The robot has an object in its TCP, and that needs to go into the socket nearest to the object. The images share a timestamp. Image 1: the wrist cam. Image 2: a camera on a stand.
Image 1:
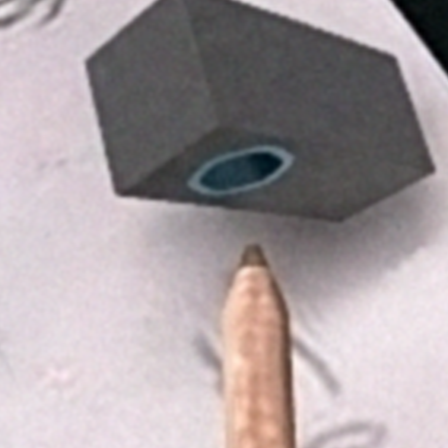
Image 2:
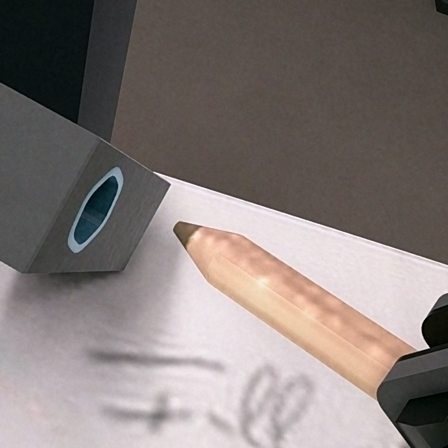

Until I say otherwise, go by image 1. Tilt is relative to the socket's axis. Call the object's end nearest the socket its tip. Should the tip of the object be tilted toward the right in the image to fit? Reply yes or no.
no

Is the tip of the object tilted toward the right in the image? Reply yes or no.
yes

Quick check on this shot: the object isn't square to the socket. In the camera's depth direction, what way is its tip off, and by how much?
Away from the camera, 8°

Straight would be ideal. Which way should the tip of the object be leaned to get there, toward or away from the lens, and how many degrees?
Toward the lens, 8°

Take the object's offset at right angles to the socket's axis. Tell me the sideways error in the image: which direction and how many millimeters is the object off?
Left, 2 mm

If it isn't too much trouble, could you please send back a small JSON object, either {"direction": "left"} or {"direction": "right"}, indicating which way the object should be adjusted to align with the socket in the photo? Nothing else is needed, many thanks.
{"direction": "right"}

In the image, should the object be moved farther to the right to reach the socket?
Yes

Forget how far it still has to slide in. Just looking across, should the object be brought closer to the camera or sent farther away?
farther away

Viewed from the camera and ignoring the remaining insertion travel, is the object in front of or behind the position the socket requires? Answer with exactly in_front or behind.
in_front
